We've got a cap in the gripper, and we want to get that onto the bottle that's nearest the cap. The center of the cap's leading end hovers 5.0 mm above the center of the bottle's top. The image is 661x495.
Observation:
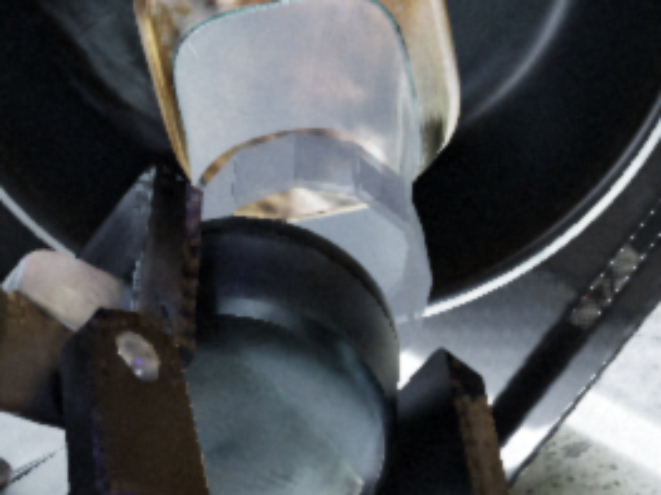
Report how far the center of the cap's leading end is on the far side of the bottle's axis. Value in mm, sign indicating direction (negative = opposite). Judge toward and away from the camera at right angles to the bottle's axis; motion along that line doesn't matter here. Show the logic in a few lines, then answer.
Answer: Leading end at (260, 334), bottle at (306, 291)
Gap along the axis ≈ 5.0 mm
Pushed straight on, it lands at (261, 313)
Its miss has a component of 23.5 px farther from the camera
Scale that way ≈ 6.23 px/mm
Offset = 23.5 / 6.23 = 3.8 mm
So: +3.8

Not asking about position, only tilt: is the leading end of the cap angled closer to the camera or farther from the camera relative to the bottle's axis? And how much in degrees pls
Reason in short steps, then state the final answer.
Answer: Leading end at (260, 334)
10 mm back along its center line: (251, 384)
If it were straight, that would be at (258, 378)
The difference has a component of 6.8 px farther from the camera
At about 6.58 px/mm, that's 6.8 / 6.58 = 1.0 mm
Its back end leans asin(1.0 / 10) = 6° that way, so its leading end points closer to the camera
So: 6° closer

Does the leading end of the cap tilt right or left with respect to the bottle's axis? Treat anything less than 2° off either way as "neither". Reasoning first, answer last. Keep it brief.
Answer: Leading end at (260, 334)
10 mm back along its center line: (251, 384)
If it were straight, that would be at (258, 378)
The difference has a component of 6.8 px left
At about 7.8 px/mm, that's 6.8 / 7.8 = 0.9 mm
Its back end leans asin(0.9 / 10) = 5° that way, so its leading end points right
So: Right

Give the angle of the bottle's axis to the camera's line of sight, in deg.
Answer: 32

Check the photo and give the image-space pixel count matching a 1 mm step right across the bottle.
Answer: 7.2

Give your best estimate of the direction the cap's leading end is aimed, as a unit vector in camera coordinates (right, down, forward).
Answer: [0.08, -0.44, 0.89]

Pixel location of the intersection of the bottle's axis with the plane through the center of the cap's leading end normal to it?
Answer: (306, 310)
